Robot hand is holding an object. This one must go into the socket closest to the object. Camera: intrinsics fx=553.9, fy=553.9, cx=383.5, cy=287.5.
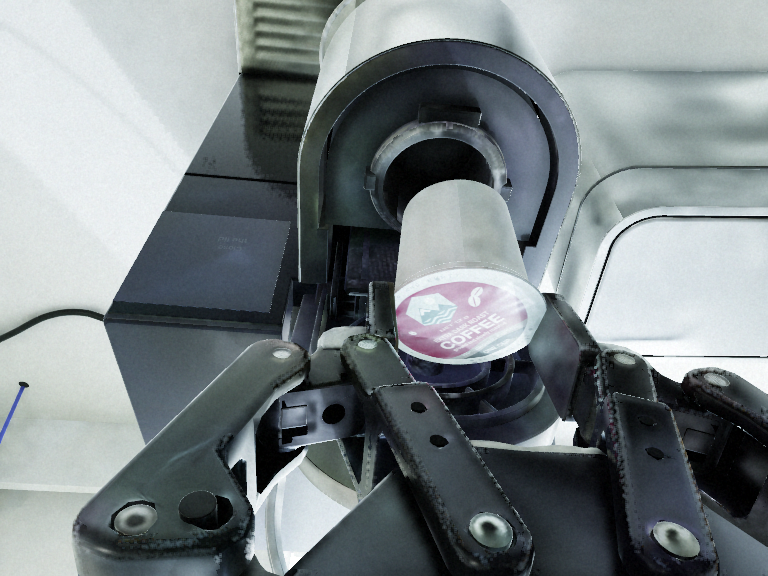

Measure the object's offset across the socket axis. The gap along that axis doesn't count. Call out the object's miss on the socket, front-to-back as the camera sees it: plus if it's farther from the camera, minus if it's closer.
-9.6 mm
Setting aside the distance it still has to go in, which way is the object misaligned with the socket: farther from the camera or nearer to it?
Nearer
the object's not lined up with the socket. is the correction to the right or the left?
to the left
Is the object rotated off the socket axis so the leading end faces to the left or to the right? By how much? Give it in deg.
Right, 2 deg
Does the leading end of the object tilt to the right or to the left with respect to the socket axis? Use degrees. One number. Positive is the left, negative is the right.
-2
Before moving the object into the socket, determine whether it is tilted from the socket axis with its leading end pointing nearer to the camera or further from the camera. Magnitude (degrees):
Nearer, 9 deg
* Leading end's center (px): (455, 219)
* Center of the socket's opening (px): (438, 189)
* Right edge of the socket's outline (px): (493, 180)
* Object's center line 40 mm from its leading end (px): (462, 309)
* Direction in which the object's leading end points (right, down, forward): [0.03, -0.78, 0.63]
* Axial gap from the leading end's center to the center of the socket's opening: 36.9 mm
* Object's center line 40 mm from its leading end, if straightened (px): (466, 294)
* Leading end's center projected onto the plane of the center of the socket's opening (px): (447, 167)
